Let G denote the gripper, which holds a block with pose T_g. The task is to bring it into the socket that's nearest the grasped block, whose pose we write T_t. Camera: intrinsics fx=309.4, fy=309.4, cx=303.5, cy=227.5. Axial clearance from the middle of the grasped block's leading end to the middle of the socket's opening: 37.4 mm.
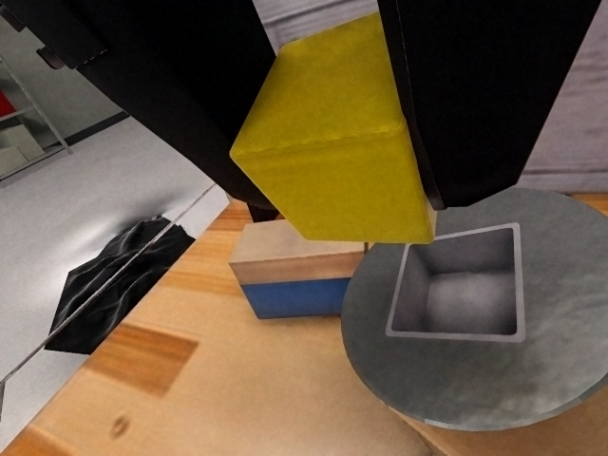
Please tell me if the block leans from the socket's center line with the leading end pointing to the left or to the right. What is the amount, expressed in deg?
8° left

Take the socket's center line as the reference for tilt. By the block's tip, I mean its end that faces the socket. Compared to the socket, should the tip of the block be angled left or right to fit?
Right.

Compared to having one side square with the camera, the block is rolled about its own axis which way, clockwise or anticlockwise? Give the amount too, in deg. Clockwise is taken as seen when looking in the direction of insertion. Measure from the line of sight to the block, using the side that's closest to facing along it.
28° clockwise

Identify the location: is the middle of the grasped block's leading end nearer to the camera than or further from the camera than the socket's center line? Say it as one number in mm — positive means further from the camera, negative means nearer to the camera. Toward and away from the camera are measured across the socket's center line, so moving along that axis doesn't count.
0

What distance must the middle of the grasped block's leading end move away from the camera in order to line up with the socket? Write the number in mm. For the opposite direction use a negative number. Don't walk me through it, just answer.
0

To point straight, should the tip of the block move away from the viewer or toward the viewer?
toward

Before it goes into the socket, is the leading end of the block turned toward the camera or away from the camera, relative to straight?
away

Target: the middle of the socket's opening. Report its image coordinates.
[450, 279]

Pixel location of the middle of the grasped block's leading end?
[374, 186]

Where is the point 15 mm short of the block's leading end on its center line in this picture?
[352, 137]

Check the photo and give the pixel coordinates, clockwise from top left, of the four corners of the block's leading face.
[333, 145], [446, 129], [434, 246], [304, 242]

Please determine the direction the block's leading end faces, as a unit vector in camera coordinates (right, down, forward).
[0.44, 0.51, 0.74]

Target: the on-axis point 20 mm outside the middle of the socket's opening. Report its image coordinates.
[418, 231]

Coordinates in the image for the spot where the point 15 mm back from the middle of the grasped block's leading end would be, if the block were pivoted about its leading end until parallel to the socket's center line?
[336, 133]

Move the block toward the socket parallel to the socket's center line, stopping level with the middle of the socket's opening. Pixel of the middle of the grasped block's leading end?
[443, 284]

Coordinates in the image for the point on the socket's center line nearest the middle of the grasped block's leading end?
[382, 180]
